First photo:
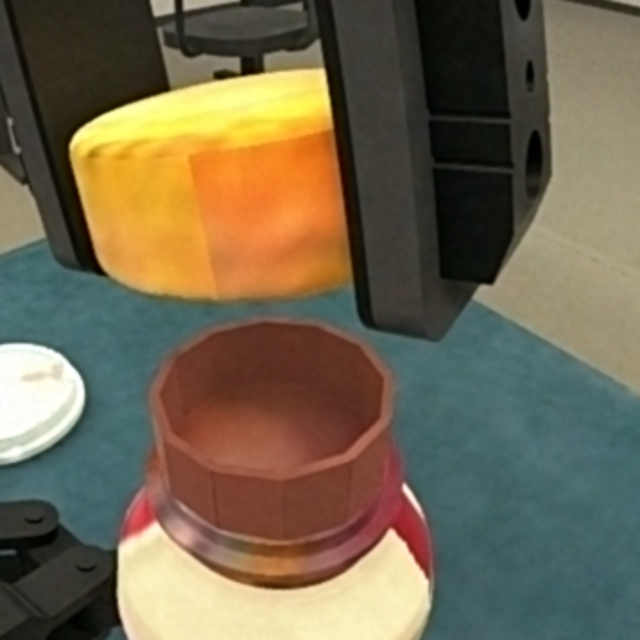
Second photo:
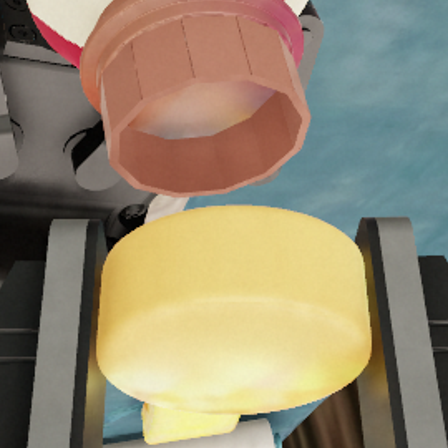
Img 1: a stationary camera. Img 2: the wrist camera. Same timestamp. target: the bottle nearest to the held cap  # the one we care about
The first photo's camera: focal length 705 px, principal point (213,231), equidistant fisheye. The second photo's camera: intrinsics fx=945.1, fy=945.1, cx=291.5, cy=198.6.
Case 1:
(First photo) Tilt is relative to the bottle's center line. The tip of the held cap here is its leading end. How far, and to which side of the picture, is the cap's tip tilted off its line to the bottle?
7° to the right

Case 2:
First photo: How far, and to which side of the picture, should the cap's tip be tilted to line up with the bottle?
7° to the left

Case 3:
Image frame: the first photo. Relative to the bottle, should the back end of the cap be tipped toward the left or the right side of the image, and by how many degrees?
Toward the right side, 7 degrees

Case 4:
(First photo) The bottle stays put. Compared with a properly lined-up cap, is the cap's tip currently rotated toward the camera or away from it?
The tip is rotated 6° toward the camera.
